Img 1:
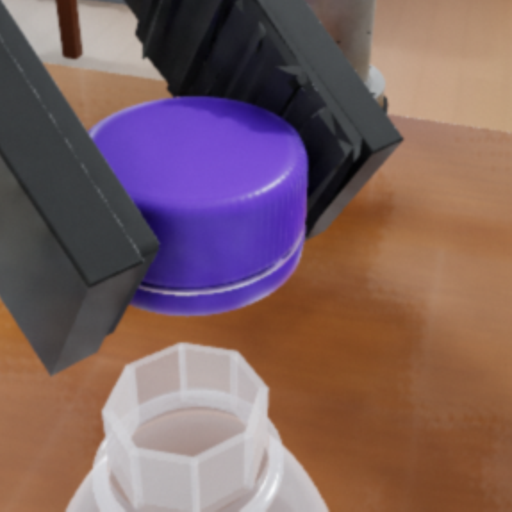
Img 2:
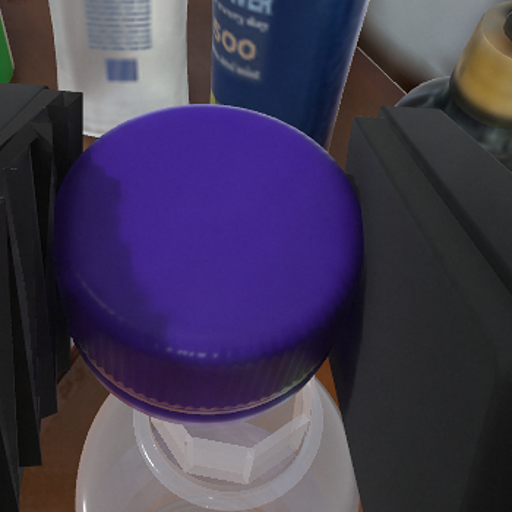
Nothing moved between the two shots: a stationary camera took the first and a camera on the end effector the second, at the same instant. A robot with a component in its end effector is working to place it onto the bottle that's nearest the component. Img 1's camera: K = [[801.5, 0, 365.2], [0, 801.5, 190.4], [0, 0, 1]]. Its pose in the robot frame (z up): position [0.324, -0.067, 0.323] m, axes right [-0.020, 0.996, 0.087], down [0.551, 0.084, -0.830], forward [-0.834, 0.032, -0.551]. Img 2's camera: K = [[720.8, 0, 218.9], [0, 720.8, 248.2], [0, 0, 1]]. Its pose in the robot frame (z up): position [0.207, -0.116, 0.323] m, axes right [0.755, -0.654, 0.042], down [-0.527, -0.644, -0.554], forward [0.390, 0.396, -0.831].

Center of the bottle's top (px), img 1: (187, 398)
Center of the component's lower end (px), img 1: (197, 243)
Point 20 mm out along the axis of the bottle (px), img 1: (182, 299)
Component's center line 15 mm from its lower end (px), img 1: (193, 153)
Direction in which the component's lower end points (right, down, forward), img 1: [-0.08, 0.83, 0.56]
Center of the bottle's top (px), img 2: (233, 373)
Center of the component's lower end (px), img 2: (203, 299)
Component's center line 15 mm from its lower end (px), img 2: (209, 220)
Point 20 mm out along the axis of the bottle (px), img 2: (242, 306)
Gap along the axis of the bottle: 25.9 mm
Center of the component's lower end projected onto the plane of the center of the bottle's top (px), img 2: (199, 389)
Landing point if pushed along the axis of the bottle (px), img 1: (202, 373)
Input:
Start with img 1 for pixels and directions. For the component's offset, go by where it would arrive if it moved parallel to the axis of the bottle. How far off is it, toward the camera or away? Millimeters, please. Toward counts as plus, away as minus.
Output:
-4.9 mm
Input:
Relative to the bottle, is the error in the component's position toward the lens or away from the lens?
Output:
Away from the lens
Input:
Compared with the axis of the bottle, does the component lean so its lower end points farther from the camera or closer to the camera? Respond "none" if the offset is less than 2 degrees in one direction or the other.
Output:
none
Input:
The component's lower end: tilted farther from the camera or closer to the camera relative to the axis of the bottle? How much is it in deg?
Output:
0 degrees
